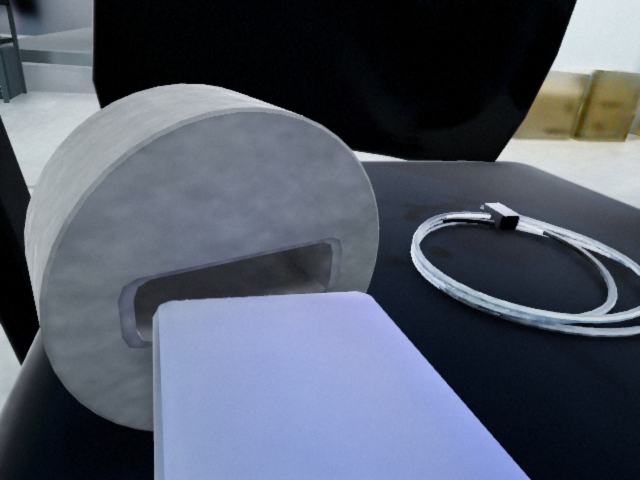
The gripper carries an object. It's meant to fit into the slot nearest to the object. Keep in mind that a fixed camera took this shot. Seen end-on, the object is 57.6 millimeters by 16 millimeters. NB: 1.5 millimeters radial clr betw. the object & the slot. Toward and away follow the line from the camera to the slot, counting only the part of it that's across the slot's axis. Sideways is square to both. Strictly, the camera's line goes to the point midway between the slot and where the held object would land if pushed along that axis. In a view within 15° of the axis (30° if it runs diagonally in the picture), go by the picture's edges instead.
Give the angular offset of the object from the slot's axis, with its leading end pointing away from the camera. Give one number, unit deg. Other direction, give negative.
11
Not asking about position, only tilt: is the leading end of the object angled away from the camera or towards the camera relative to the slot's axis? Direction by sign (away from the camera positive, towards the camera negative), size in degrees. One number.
11
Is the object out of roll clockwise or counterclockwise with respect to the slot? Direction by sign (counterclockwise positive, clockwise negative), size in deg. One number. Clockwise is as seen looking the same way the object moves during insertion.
-4
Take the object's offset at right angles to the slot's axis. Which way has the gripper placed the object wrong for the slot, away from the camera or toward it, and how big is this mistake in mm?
Away from the camera, 1.4 mm.
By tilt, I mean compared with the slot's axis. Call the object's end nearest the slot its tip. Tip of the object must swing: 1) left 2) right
1
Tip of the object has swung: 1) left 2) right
2
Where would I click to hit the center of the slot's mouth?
(245, 288)
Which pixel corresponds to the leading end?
(267, 315)
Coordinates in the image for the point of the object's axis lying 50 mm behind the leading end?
(334, 471)
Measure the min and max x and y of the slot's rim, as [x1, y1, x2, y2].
[131, 239, 334, 346]
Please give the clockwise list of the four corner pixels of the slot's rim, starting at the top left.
(131, 283), (334, 239), (328, 291), (138, 346)
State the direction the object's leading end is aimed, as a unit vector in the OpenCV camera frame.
[-0.33, -0.38, 0.86]
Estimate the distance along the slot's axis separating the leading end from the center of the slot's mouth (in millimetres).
12.8 mm
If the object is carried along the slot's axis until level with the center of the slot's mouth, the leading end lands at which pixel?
(246, 292)
